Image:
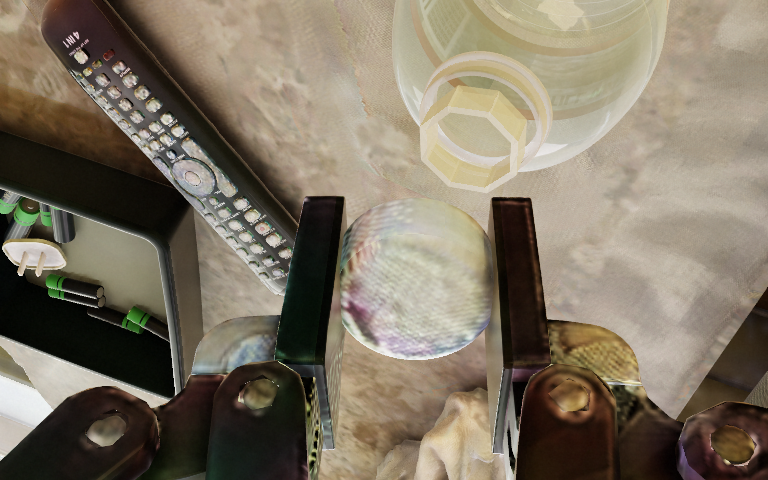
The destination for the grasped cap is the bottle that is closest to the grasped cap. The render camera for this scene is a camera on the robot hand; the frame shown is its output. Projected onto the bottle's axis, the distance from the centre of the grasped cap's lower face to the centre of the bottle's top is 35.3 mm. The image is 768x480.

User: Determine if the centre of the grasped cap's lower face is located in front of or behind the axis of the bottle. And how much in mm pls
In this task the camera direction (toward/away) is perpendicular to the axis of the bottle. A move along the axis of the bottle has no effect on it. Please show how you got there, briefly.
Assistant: Leading end at (415, 264), bottle at (467, 151)
Gap along the axis ≈ 35.3 mm
Pushed straight on, it lands at (470, 144)
Its miss has a component of 6.8 px toward the viewer
Scale that way ≈ 3.93 px/mm
Offset = 6.8 / 3.93 = 1.7 mm
=> In front, 1.7 mm

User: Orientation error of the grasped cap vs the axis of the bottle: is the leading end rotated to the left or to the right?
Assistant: Left

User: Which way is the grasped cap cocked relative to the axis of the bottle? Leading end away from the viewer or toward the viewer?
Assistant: Away
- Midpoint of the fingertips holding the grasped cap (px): (415, 235)
